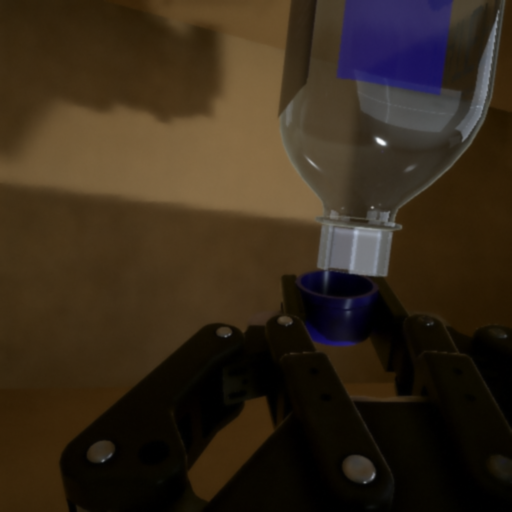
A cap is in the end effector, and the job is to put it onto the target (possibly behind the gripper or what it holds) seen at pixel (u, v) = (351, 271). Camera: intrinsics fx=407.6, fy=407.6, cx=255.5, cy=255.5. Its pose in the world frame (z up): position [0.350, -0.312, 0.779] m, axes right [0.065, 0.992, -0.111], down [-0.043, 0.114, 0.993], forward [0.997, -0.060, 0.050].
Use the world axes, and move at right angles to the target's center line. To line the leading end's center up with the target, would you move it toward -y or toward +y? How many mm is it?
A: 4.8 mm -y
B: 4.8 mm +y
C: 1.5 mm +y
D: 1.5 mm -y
B
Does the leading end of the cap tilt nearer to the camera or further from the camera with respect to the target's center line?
nearer
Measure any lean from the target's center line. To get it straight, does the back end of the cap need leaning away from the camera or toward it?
Toward the camera
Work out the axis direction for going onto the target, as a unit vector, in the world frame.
[0.00, 0.00, -1.00]
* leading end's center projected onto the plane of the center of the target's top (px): [337, 269]
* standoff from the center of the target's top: 5.0 mm
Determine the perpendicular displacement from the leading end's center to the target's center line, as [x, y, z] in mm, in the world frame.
[-1.2, 4.8, 0.0]
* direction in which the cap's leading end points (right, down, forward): [0.01, -0.95, -0.30]
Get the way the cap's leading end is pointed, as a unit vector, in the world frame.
[-0.26, -0.08, -0.96]
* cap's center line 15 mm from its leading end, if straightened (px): [331, 321]
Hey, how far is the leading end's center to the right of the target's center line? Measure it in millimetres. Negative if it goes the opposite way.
-4.9
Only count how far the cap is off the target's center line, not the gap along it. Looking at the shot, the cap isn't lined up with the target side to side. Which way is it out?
Left
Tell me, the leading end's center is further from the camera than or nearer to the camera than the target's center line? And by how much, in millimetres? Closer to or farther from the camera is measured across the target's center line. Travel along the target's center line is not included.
Can't tell exactly from this view: probably between 12.0 mm nearer and 13.0 mm further. I'd look again from closer, or from another side.
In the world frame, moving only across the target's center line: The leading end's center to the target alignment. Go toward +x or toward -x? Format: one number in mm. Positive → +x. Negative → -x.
-1.2
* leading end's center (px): [336, 282]
